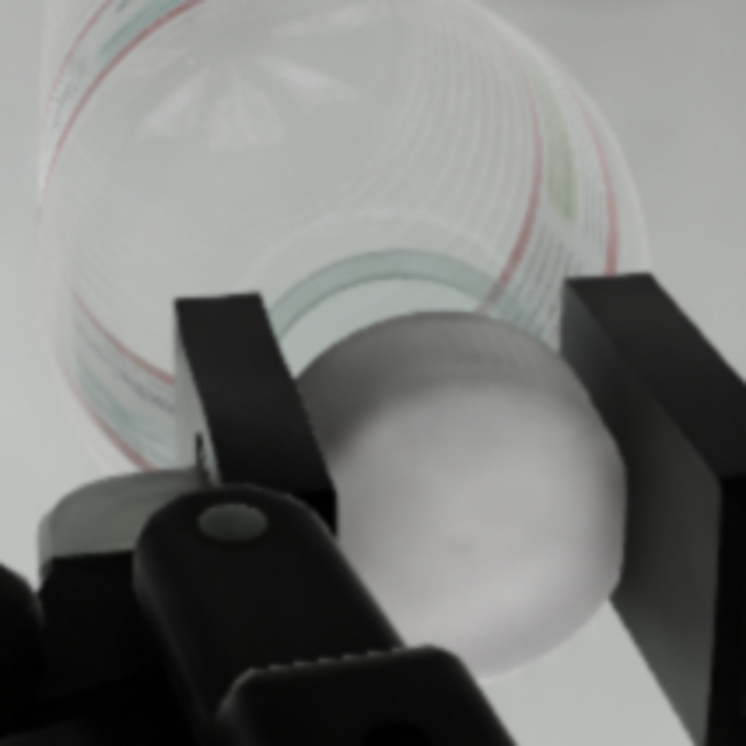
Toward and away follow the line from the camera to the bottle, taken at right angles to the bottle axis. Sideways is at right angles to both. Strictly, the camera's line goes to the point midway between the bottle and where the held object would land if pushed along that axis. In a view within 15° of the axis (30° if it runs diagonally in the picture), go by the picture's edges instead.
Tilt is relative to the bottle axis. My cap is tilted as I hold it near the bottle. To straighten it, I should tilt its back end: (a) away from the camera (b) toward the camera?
b
